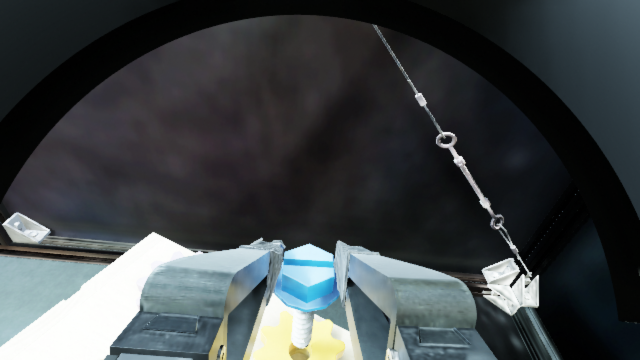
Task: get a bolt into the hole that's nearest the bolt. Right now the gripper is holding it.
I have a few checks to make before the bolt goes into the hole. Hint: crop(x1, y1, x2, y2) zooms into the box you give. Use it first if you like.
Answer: crop(250, 250, 360, 360)
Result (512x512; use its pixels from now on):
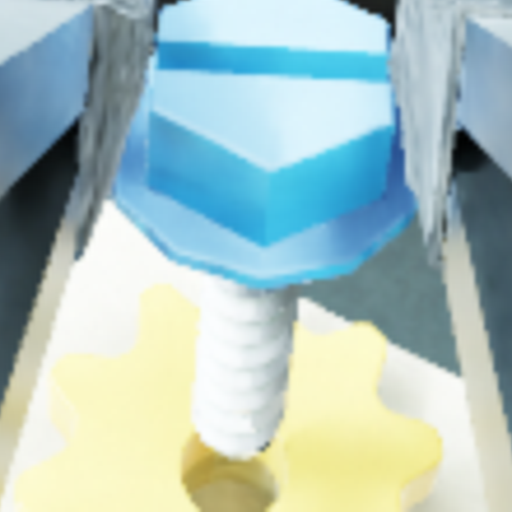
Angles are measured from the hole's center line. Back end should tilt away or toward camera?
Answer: toward
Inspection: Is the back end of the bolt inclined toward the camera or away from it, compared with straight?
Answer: The back end is inclined 5° away from the camera.
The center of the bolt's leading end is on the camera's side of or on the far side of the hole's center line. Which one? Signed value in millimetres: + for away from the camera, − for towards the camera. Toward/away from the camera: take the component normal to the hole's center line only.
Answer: 0
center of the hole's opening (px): (234, 466)
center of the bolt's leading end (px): (239, 414)
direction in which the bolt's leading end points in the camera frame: [-0.09, 0.86, 0.51]
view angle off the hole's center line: 26 deg
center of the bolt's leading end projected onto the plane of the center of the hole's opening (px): (231, 464)
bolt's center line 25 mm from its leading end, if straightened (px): (258, 299)
